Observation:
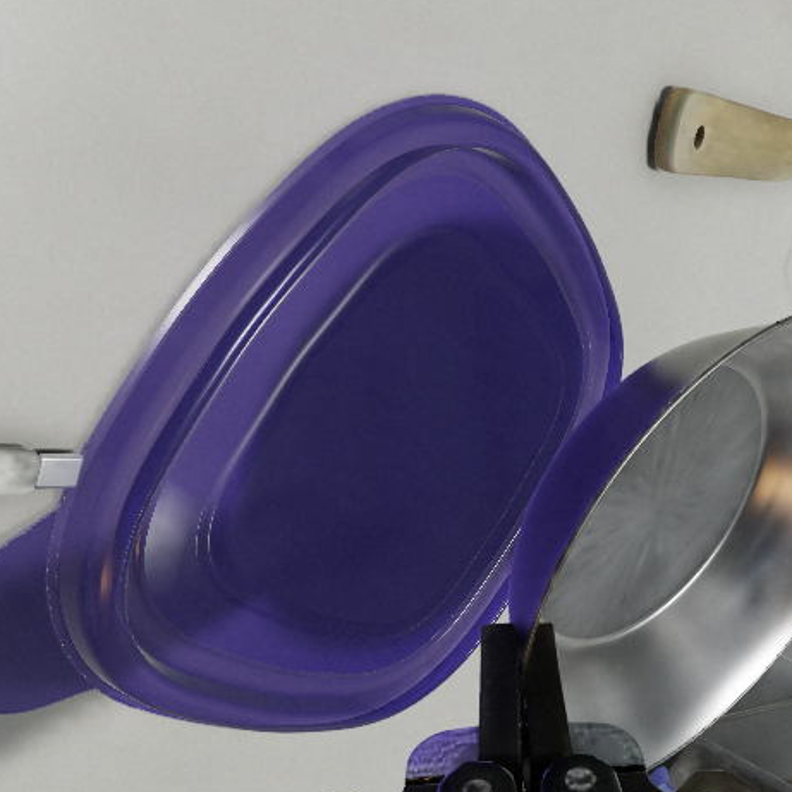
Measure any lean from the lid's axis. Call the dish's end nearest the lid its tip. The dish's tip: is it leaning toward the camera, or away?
away
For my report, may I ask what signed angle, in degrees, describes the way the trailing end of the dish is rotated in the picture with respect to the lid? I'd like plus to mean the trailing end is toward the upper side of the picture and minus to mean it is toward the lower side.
-9°
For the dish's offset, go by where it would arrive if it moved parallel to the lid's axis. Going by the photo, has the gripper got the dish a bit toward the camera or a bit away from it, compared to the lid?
A bit away from the camera, 13 mm.
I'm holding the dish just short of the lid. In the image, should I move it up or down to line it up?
down
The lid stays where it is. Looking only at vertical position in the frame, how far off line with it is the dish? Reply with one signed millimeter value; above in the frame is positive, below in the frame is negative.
+18 mm
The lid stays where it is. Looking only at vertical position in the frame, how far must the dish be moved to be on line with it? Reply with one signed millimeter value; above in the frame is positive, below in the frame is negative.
-18 mm
